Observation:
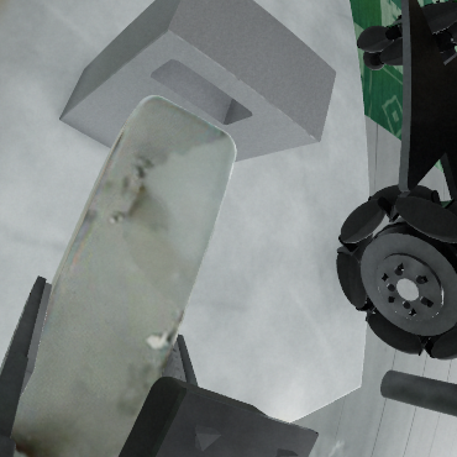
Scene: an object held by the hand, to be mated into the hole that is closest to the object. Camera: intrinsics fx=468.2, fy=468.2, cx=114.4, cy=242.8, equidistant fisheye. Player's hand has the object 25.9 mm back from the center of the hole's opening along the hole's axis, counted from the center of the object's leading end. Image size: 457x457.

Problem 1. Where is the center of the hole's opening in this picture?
[201, 94]
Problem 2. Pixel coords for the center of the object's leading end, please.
[184, 124]
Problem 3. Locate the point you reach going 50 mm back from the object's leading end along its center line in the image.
[148, 219]
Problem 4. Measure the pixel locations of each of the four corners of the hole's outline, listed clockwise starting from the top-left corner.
[147, 75], [173, 57], [255, 114], [224, 125]
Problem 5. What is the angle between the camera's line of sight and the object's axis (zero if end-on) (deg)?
57°
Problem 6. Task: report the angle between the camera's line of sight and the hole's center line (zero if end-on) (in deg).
60°
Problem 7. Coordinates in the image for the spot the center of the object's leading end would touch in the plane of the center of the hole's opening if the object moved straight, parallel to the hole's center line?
[201, 80]
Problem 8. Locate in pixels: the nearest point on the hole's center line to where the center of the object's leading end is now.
[185, 136]
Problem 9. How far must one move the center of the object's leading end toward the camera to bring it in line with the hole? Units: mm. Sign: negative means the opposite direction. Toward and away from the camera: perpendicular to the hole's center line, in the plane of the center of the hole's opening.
-12.5
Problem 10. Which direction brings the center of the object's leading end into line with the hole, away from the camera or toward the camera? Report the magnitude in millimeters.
Away, 12.5 mm
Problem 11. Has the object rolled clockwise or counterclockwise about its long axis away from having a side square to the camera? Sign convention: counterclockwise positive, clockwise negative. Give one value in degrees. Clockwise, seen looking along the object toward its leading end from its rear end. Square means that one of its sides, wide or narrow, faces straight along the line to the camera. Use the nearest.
-14
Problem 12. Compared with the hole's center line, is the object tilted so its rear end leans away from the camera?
No
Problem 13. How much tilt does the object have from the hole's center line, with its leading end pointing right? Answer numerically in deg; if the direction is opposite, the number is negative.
-1
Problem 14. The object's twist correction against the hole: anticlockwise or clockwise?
The twist correction is clockwise.
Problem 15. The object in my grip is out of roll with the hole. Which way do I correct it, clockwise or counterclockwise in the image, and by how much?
Clockwise, by 10°.
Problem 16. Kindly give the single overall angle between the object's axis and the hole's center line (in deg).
7°
